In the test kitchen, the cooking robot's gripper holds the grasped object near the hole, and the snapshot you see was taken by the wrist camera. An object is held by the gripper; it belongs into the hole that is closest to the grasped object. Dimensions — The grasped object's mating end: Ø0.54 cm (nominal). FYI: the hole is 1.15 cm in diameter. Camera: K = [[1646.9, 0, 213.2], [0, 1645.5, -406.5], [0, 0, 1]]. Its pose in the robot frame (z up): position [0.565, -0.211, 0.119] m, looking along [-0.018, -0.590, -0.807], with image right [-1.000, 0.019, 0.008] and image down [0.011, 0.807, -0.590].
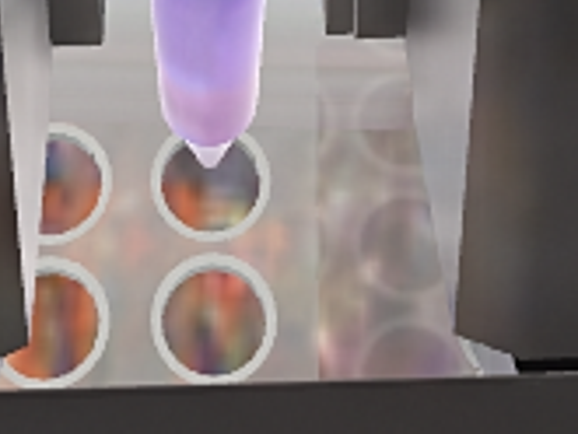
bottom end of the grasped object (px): (209, 163)
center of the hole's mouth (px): (210, 179)
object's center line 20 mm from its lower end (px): (208, 83)
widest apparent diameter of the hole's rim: 102 px
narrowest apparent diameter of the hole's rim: 100 px
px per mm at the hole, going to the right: 8.7
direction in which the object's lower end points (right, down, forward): [0.00, 0.68, 0.74]
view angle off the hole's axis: 17°
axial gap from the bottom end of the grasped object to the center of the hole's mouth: 1.1 mm
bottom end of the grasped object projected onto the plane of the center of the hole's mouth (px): (209, 166)
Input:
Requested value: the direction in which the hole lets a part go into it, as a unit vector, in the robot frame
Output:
[0.00, 0.00, -1.00]
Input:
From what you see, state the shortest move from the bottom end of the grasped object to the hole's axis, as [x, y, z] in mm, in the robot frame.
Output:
[-0.1, 1.6, 0.0]
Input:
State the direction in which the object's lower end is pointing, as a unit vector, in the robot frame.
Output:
[-0.01, 0.11, -0.99]
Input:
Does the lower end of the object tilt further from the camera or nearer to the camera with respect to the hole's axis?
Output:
nearer
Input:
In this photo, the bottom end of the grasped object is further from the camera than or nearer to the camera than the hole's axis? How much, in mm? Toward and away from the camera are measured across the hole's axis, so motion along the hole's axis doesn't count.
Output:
1.5 mm further
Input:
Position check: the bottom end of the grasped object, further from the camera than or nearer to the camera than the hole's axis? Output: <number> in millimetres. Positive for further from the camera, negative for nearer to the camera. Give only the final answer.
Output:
1.5
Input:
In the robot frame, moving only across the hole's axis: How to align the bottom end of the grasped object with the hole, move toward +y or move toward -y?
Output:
+y
